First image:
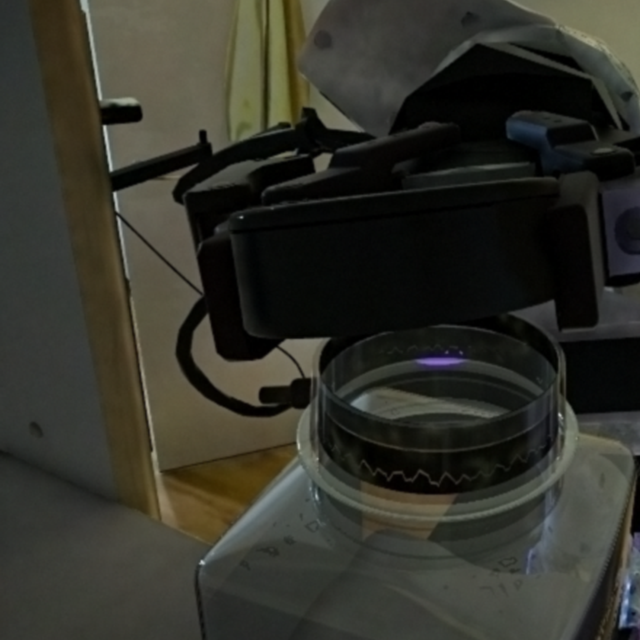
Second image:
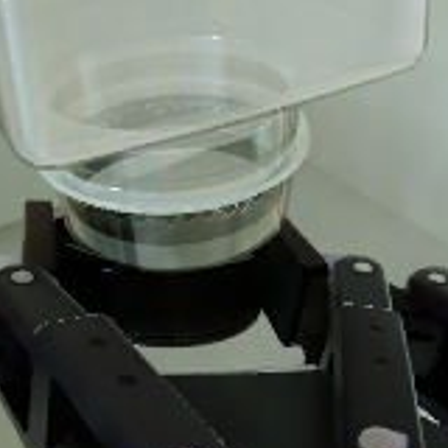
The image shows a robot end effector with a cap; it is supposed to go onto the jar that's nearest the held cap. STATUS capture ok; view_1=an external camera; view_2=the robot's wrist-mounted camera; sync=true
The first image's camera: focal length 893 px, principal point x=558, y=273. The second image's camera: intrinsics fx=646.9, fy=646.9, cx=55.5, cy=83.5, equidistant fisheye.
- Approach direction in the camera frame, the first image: [-0.06, 0.91, 0.42]

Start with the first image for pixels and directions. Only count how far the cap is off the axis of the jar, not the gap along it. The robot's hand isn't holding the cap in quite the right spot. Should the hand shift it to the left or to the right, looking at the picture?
It should shift it to the right.

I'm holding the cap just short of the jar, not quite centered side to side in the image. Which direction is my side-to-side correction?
Rightward.
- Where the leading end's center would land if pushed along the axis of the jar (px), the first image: x=413, y=395

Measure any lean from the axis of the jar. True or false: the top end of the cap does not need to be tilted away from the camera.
True

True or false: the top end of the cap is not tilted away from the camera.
False
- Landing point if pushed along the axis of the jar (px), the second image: x=155, y=169
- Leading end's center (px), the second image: x=159, y=230
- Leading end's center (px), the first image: x=412, y=306
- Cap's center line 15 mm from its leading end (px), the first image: x=401, y=219

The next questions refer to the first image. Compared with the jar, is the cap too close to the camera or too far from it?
Too close
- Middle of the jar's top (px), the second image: x=176, y=200
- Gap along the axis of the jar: 17.8 mm
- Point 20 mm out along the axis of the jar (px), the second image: x=180, y=272
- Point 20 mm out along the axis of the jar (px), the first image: x=441, y=262
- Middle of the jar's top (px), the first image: x=441, y=356
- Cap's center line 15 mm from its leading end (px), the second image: x=154, y=287
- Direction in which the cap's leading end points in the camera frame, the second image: [0.05, -1.00, -0.06]

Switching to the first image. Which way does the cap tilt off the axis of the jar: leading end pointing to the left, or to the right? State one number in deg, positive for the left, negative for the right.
-7

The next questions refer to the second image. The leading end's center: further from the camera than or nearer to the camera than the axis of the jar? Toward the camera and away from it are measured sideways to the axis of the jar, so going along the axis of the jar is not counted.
Further

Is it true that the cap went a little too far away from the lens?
Yes
